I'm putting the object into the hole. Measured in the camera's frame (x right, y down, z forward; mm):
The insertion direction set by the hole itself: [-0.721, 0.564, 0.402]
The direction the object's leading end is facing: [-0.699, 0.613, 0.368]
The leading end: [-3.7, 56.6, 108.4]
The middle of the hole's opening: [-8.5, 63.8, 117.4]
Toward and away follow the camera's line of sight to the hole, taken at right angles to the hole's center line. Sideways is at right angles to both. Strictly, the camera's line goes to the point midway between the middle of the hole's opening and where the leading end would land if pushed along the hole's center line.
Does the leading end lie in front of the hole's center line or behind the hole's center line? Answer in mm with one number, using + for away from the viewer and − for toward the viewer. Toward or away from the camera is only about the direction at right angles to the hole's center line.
-5.6

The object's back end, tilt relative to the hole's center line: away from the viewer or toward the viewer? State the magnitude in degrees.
1° away

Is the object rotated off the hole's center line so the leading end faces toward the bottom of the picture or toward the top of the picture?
Down
